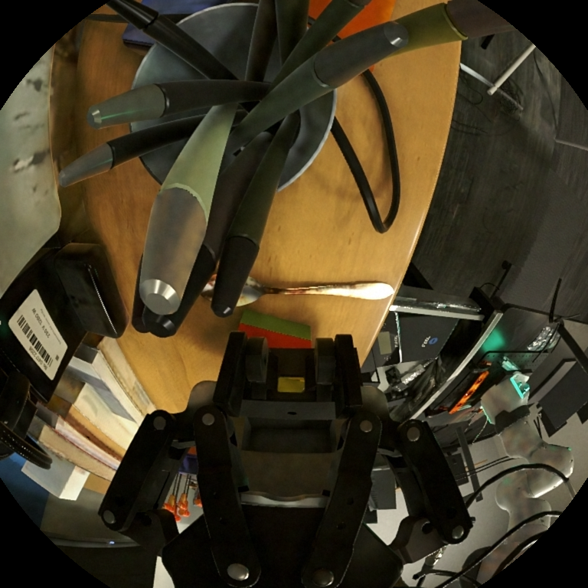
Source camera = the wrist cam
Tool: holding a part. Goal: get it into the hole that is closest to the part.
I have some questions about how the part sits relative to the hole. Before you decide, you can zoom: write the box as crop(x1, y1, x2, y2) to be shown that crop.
crop(160, 290, 380, 510)
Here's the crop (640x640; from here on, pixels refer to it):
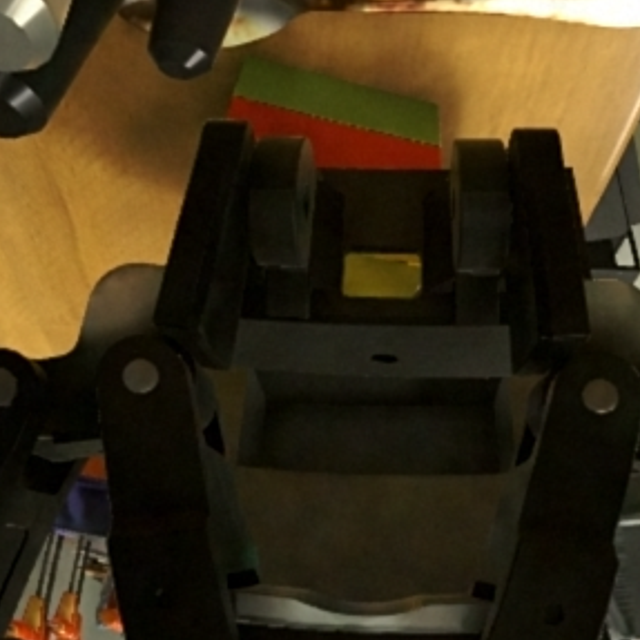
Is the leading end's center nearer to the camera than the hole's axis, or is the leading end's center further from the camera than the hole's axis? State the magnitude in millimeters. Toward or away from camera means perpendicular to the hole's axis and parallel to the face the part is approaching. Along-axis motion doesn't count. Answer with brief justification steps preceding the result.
Leading end at (386, 307), hole at (376, 419)
Gap along the axis ≈ 58.1 mm
Pushed straight in, it lands at (388, 404)
Its miss has a component of 14.2 px further from the camera
Scale that way ≈ 3.07 px/mm
Offset = 14.2 / 3.07 = 4.6 mm
Final answer: further, 4.6 mm
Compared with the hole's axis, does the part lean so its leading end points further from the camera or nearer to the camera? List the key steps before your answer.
If it were straight, the part would be seen about 30° from end-on
It's seen about 24° from end-on
Its tail end leans 30 - 24 = 6° nearer to the camera, so its leading end points further from the camera
Final answer: further
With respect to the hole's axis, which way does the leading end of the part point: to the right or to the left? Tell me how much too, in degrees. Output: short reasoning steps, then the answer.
Leading end at (386, 307)
50 mm back along its center line: (379, 185)
If it were straight, that would be at (383, 158)
The difference has a component of 5.5 px to the left
At about 6.01 px/mm, that's 5.5 / 6.01 = 0.9 mm
Its tail end leans asin(0.9 / 50) = 1° that way, so its leading end points to the right
Final answer: right, 1°
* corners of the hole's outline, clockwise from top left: (250, 360), (507, 363), (517, 472), (235, 467)
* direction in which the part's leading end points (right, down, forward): [0.02, 0.75, 0.67]
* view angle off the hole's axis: 21°
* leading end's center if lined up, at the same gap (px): (371, 325)
